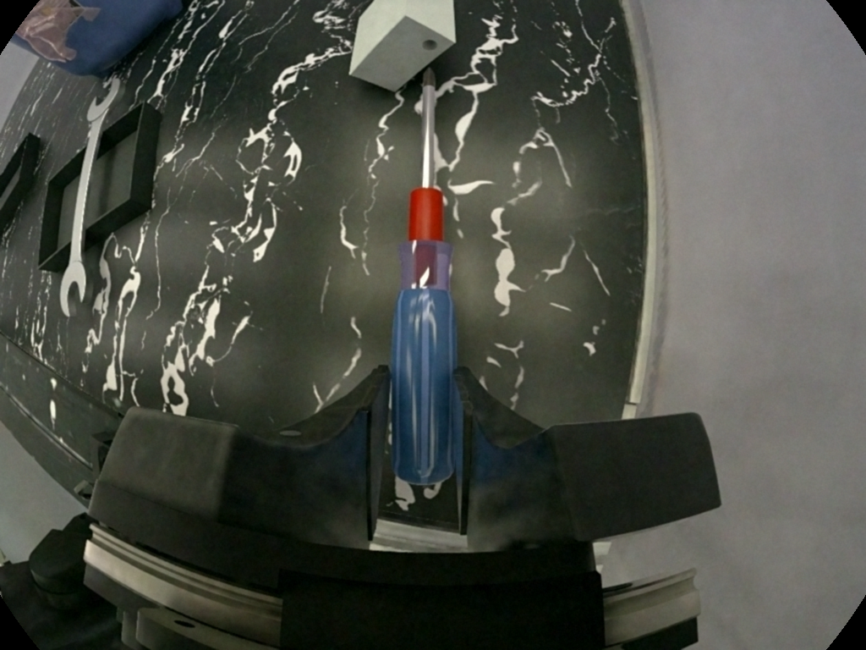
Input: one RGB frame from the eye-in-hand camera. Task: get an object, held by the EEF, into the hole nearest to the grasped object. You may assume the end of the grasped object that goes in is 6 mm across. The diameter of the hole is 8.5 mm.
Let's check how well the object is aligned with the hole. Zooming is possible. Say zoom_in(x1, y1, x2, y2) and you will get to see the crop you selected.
zoom_in(390, 30, 490, 130)
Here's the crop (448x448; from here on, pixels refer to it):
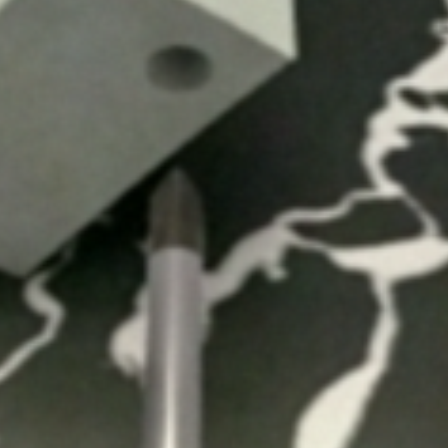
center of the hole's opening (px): [178, 69]
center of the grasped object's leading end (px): [177, 171]
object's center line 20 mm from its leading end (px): [174, 288]
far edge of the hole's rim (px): [178, 92]
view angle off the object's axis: 45.6°
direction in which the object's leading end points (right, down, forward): [0.01, -1.00, 0.05]
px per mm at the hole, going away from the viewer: 5.5
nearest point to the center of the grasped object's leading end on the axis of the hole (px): [178, 142]
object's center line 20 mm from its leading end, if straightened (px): [176, 289]
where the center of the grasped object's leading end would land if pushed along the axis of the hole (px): [177, 98]

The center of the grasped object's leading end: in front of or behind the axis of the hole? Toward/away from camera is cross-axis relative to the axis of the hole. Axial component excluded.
behind

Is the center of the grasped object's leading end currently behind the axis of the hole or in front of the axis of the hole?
behind

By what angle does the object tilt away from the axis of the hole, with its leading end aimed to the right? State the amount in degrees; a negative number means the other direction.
0.8

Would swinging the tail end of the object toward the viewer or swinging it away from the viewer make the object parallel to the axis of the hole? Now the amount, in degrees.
0.2° away
